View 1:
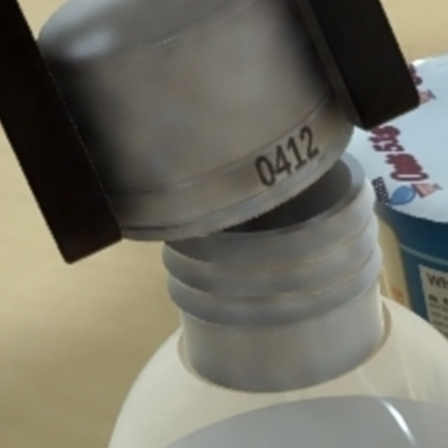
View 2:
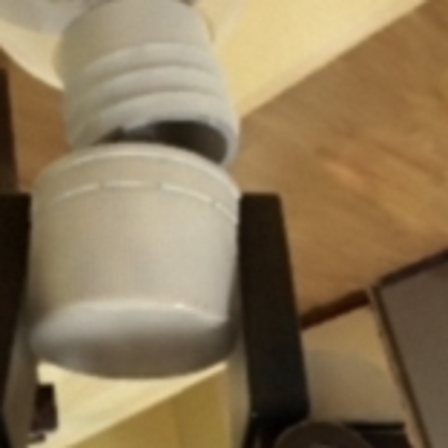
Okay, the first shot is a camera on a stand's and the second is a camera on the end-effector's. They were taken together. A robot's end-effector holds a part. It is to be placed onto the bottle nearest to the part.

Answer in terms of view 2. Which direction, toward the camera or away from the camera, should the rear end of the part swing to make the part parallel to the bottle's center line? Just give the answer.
Away
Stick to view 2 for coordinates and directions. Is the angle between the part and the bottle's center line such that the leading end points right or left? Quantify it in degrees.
11° right
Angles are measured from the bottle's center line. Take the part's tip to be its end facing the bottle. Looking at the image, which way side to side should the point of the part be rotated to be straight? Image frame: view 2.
Left
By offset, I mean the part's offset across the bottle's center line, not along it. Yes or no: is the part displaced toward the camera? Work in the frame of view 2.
No
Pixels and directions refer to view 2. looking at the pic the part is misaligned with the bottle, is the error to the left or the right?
to the left
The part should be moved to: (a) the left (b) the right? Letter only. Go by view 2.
b
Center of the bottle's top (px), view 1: (262, 187)
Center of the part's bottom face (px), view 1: (226, 167)
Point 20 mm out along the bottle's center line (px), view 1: (240, 38)
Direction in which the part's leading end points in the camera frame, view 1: [0.31, 0.85, 0.42]
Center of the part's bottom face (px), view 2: (136, 205)
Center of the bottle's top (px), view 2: (158, 161)
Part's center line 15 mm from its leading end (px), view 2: (133, 293)
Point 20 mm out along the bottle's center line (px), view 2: (185, 280)
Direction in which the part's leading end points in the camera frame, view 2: [0.01, -0.88, 0.48]
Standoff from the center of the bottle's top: 5 mm
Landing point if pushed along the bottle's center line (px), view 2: (130, 175)
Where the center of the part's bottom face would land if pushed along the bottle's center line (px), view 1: (233, 206)
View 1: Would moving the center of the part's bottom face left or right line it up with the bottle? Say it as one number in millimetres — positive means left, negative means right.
-4
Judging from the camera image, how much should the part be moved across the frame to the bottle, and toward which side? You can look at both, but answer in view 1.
4 mm toward the right
